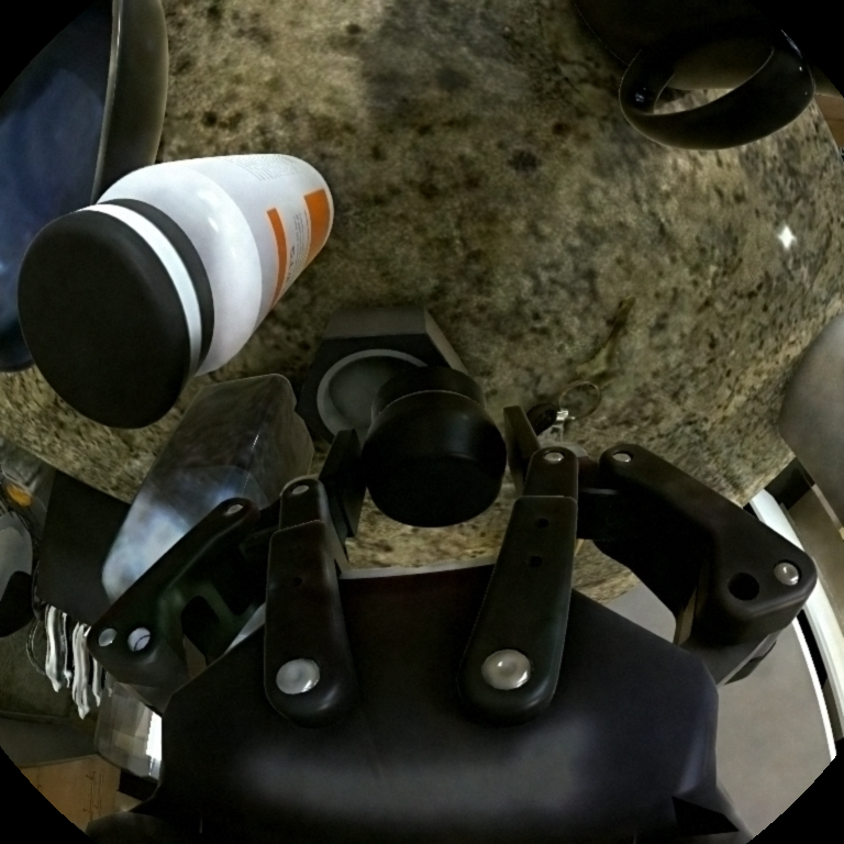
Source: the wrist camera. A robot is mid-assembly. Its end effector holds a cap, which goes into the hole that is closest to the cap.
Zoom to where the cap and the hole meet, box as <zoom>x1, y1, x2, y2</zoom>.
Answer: <zoom>240, 210, 610, 580</zoom>
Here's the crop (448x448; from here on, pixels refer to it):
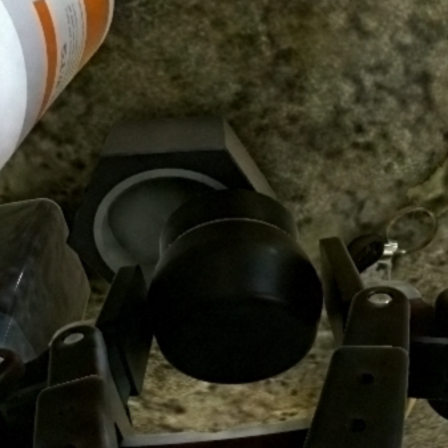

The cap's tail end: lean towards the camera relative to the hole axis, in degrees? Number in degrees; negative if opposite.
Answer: -3.6

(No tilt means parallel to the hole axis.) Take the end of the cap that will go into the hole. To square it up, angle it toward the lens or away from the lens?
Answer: Away from the lens

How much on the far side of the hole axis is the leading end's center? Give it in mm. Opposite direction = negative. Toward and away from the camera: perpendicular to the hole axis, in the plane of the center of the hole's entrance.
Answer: 0.7

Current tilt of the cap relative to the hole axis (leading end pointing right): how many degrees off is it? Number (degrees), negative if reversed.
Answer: -1.0

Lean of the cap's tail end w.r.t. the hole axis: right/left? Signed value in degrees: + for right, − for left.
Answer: 1.0
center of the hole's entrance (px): (171, 238)
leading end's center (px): (229, 245)
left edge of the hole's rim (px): (102, 238)
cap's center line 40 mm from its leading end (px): (238, 341)
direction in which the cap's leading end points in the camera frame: [-0.05, -0.69, 0.72]
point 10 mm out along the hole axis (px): (170, 257)
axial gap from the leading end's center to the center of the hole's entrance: 2.8 mm
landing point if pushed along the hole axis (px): (229, 239)
